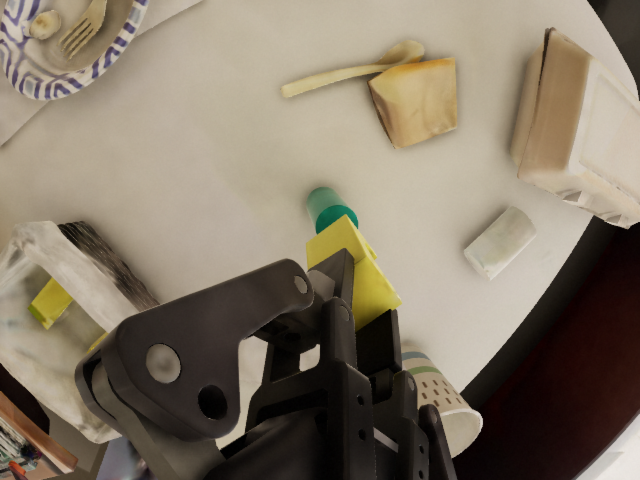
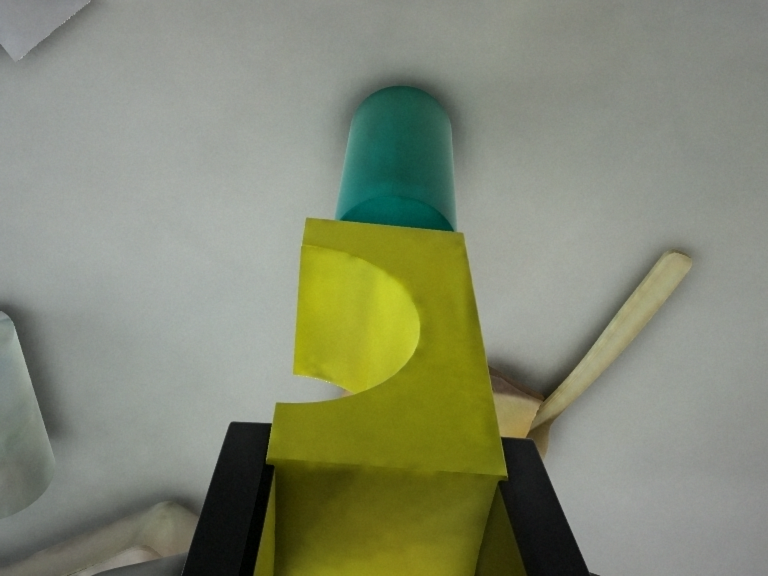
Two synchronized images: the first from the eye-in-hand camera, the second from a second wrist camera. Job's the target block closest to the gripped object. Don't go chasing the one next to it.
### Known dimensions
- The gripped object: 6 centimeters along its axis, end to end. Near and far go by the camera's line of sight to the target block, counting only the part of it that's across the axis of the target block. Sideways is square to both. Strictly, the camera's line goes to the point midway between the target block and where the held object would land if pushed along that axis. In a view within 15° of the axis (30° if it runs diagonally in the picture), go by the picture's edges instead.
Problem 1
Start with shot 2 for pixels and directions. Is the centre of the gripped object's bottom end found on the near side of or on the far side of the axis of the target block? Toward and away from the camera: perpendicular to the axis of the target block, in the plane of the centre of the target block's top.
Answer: near side
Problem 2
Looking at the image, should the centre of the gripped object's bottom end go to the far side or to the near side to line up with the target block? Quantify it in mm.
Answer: 6 mm to the far side
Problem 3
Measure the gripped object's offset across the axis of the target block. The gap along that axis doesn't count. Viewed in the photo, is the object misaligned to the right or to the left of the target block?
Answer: Left
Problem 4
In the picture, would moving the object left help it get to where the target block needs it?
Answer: No
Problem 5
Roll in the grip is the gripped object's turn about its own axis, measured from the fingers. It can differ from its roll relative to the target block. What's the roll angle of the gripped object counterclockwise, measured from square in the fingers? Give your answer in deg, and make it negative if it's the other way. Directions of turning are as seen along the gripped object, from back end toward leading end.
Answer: -1.3
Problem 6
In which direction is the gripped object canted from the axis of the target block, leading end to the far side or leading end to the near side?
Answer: far side
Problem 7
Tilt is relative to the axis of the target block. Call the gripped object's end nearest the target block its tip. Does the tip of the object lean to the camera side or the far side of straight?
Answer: It leans to the far side, by 3.2°.
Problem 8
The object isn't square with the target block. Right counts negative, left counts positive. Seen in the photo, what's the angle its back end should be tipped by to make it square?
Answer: 2.0°
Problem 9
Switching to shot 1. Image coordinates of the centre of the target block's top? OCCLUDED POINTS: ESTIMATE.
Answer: [337, 226]
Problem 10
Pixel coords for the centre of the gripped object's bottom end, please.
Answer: [340, 247]
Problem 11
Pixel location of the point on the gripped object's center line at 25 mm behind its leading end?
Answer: [346, 265]
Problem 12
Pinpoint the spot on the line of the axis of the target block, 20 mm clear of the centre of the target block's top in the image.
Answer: [343, 237]
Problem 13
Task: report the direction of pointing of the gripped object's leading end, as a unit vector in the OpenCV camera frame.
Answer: [-0.07, -0.35, 0.93]
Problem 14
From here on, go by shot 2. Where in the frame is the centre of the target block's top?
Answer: [393, 253]
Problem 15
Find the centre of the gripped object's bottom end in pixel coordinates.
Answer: [377, 290]
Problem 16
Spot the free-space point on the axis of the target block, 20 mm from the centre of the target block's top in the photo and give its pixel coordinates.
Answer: [391, 309]
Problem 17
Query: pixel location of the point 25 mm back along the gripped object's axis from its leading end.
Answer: [376, 372]
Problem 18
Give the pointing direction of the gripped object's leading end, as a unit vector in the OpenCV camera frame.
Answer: [0.00, -0.55, 0.83]
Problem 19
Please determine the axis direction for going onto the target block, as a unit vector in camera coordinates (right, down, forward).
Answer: [0.03, -0.59, 0.80]
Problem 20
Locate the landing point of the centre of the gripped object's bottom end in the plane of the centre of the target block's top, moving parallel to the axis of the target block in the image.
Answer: [381, 231]
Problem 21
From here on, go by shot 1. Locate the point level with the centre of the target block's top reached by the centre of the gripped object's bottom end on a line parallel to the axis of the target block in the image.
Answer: [333, 235]
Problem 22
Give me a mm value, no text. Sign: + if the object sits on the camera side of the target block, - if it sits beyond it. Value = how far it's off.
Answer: -4
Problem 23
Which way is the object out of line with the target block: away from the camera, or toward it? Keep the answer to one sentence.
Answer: It is out of line away from the camera.
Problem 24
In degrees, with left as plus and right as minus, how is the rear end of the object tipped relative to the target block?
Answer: +3.6°
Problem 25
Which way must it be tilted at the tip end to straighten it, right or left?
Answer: left
